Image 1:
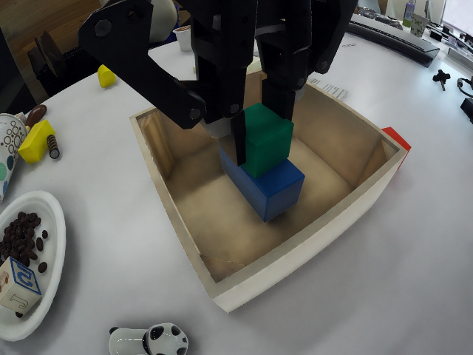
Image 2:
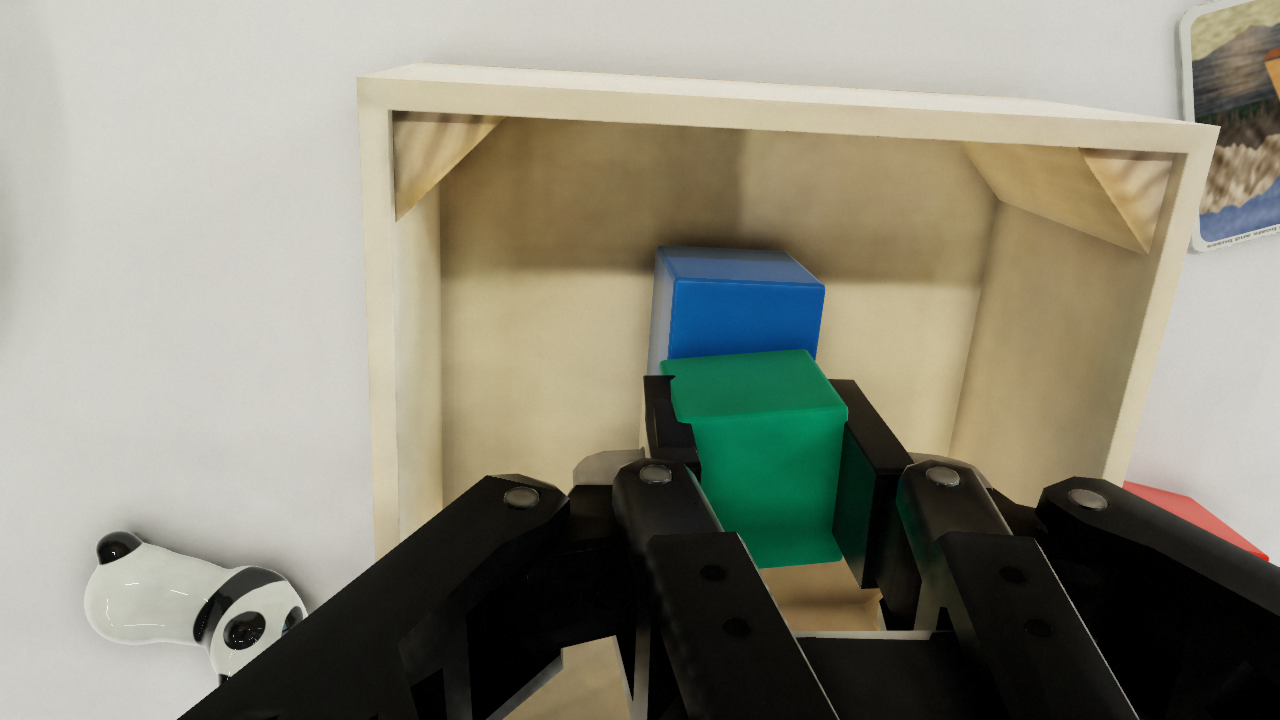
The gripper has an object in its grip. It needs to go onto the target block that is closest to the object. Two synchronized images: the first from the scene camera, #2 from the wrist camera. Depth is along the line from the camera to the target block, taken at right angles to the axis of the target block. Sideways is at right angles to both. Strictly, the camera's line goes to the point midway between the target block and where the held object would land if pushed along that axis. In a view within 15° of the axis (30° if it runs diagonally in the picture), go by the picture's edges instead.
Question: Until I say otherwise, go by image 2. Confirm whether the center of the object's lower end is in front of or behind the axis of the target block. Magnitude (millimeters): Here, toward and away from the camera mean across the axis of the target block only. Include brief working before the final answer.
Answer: Image 2: leading end at (735, 424), target block at (735, 427)
Image 1: leading end at (257, 154), target block at (258, 155)
Let g be the gap along the axis, d the offset away from image 2's camera, and s the offset to the right in image 2
s ≈ 0.2 mm
In image 2 it looks -0.6 mm out along the axis: 0.45 g + 0.89 d = -0.6
In image 1 it looks 1.0 mm out along the axis: 0.7 g - 0.34 d + 0.63 s = 1.0
Solving: g = 0.7 mm, d = -1.0 mm
So: 1.0 mm in front
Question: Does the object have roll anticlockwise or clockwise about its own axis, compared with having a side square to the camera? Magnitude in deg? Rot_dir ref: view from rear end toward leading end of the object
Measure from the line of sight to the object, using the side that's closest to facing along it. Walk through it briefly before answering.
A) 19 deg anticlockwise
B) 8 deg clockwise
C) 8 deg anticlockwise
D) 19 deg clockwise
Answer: Across its leading end, its midline runs from (662, 430) to (807, 419)
Square to the camera, that would run from (667, 452) to (803, 397)
So it's rolled about 19° clockwise
So: D
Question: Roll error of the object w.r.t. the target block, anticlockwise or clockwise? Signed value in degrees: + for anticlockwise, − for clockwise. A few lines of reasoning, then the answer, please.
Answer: Across its leading end, its midline runs from (662, 430) to (807, 419)
Matched to the target block, that would run from (662, 422) to (806, 426)
So it's rolled about 7° anticlockwise
So: 7
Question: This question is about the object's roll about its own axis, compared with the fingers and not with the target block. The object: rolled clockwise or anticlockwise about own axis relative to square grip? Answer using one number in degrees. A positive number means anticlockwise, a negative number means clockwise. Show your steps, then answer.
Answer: Across its leading end, its midline runs from (662, 430) to (807, 419)
Square in the fingers, that would run from (662, 424) to (807, 425)
So it's rolled about 5° anticlockwise
So: 5
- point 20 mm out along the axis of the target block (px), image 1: (258, 132)
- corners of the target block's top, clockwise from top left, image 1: (217, 139), (251, 124), (306, 175), (267, 198)
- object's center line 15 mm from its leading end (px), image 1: (257, 137)
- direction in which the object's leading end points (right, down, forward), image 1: [0.06, 0.62, 0.78]
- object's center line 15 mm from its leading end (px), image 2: (749, 459)
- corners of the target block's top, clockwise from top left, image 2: (673, 278), (828, 284), (790, 559), (651, 557)
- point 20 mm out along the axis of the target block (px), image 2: (754, 474)
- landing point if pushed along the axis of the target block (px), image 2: (734, 423)
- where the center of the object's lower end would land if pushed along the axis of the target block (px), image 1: (257, 155)
